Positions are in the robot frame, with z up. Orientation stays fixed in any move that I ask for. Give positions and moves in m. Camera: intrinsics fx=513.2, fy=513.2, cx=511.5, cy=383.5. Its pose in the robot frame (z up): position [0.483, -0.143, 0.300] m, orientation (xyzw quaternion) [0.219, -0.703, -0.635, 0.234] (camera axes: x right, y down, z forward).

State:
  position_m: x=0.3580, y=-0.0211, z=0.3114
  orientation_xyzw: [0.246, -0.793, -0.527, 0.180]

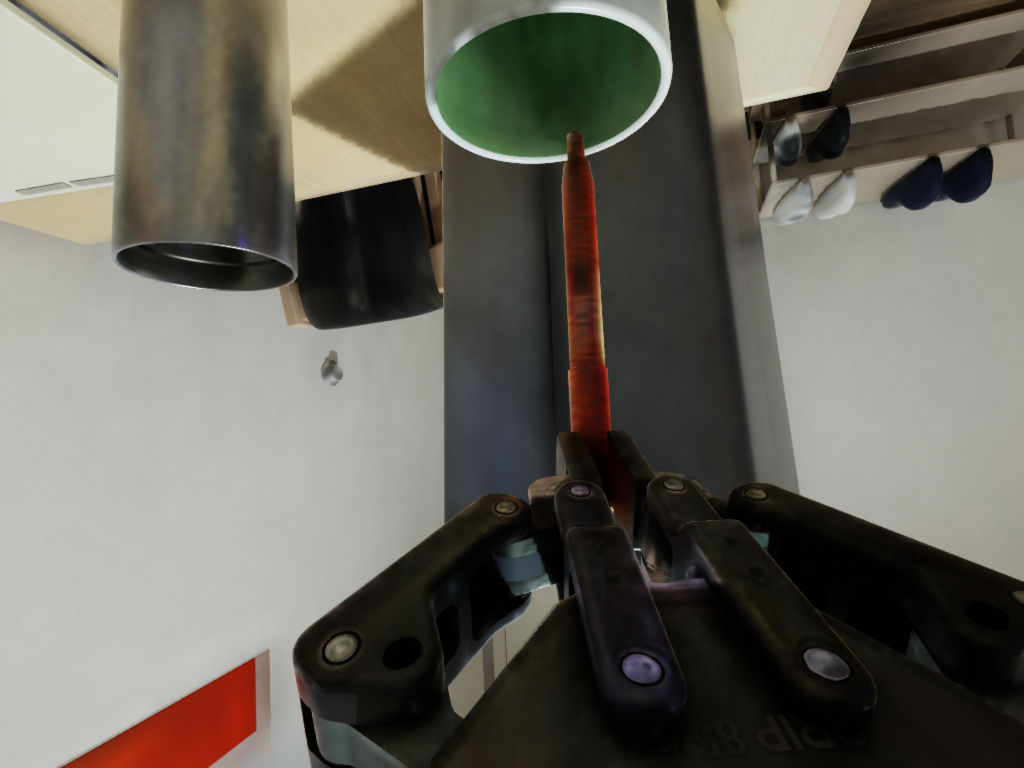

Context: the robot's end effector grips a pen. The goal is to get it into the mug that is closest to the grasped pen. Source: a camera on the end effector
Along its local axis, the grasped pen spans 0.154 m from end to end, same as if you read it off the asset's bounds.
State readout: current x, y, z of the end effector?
x=0.3580, y=-0.0211, z=0.3114

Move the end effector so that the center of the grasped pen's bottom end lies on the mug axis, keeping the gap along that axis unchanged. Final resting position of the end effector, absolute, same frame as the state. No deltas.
x=0.3767, y=-0.0266, z=0.3114
